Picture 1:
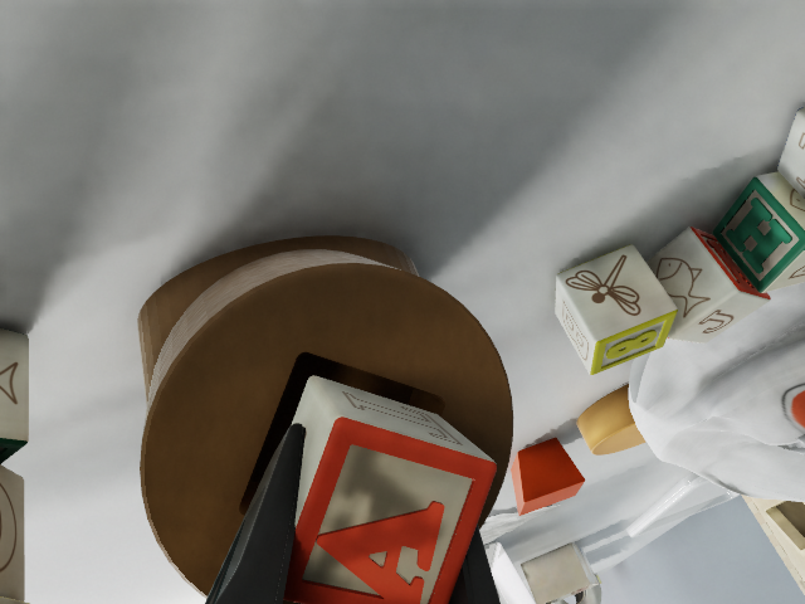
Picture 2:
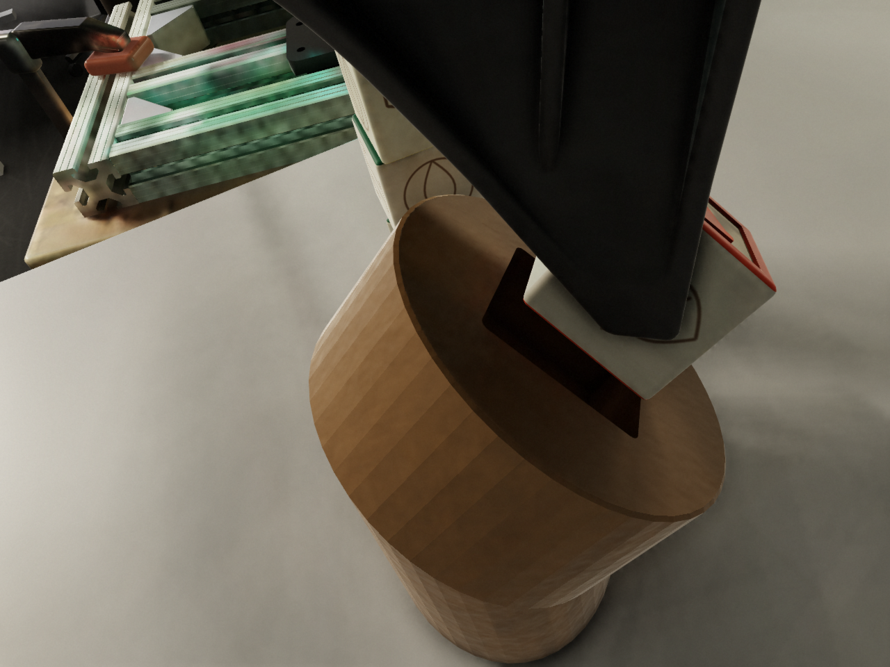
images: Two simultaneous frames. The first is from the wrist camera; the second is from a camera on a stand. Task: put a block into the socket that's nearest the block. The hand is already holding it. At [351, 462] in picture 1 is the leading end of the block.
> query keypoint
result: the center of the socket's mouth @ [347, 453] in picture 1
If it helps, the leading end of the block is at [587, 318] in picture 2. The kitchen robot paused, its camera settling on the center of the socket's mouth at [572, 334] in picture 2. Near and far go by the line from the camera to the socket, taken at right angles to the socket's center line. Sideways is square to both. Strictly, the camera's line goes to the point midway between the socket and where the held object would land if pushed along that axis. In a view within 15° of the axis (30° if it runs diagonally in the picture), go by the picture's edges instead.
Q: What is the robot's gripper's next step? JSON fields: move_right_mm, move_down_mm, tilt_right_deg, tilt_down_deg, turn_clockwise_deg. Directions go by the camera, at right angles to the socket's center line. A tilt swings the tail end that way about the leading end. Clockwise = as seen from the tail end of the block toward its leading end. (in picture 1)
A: {"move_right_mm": 0.2, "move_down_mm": 0.0, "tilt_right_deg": 3, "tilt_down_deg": 4, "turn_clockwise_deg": 1}
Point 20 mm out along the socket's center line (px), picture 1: [374, 495]
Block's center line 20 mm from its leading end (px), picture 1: [376, 501]
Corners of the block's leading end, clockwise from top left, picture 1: [308, 372], [440, 413], [392, 546], [256, 515]
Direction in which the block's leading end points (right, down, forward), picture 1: [-0.29, -0.10, 0.95]
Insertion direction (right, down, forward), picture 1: [-0.34, -0.16, 0.93]
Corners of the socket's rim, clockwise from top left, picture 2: [517, 244], [644, 342], [638, 442], [480, 323]
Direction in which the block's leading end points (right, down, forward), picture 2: [-0.59, 0.64, 0.49]
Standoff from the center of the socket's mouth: 5 mm
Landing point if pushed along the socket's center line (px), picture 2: [572, 333]
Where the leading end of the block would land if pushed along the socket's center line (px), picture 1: [346, 453]
